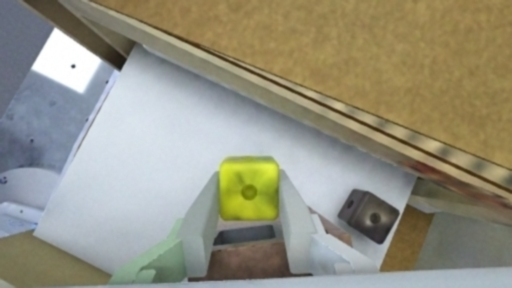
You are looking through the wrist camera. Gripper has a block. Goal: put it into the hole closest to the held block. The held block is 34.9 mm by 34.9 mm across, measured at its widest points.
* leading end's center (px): (249, 211)
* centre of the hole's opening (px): (244, 234)
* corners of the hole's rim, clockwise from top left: (220, 230), (272, 224), (276, 238), (210, 246)
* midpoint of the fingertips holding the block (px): (249, 182)
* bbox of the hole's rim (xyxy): [210, 224, 276, 246]
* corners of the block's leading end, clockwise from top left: (225, 203), (272, 203), (278, 221), (220, 222)
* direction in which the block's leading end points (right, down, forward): [-0.01, 1.00, 0.08]
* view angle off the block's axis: 70 degrees
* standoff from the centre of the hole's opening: 12.5 mm
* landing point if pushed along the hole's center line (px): (251, 231)
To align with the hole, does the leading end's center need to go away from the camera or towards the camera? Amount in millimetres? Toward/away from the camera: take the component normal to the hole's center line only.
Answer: Can't tell exactly from this view: probably between 13.0 mm towards and 1.0 mm towards. I'd look again from closer, or from another side.
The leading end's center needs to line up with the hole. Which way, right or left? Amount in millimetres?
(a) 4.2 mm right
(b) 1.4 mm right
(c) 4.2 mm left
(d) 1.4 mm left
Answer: c
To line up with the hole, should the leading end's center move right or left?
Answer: left
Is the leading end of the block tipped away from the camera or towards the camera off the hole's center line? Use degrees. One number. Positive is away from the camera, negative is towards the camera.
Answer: 11
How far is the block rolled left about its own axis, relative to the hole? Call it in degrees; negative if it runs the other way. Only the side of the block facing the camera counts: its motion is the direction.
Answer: -2
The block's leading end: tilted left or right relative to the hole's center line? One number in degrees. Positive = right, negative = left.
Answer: -6
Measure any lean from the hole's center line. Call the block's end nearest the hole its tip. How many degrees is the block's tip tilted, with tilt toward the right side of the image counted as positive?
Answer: -6°
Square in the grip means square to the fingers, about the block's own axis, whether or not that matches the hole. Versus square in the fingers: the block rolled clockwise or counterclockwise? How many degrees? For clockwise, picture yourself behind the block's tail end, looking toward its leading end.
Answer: counterclockwise, 2 degrees
